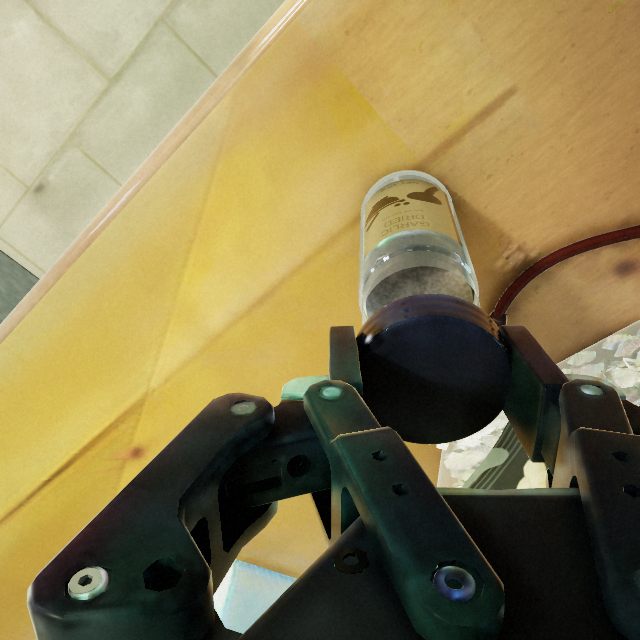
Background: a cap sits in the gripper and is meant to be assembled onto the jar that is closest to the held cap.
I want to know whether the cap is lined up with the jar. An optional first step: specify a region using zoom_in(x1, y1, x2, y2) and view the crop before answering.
zoom_in(290, 190, 550, 450)
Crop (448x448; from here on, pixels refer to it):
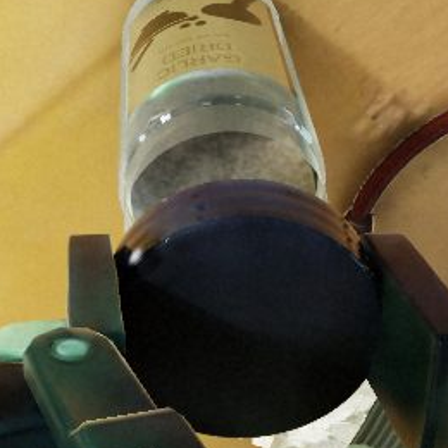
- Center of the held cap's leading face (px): (236, 291)
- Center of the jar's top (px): (222, 198)

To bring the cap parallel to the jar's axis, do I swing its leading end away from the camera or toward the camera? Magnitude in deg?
Toward, 2 deg

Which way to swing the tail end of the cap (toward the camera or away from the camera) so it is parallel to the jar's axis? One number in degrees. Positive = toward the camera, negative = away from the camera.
-2
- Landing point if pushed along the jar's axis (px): (222, 190)
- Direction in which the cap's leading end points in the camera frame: [0.08, -0.52, 0.85]
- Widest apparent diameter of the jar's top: 185 px
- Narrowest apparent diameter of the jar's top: 154 px
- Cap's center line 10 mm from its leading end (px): (241, 326)
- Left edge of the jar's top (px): (130, 210)

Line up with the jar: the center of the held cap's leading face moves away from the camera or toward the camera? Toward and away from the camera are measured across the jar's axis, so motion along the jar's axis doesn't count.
Away
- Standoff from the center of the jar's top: 33.3 mm

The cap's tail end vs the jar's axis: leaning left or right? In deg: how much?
0 deg
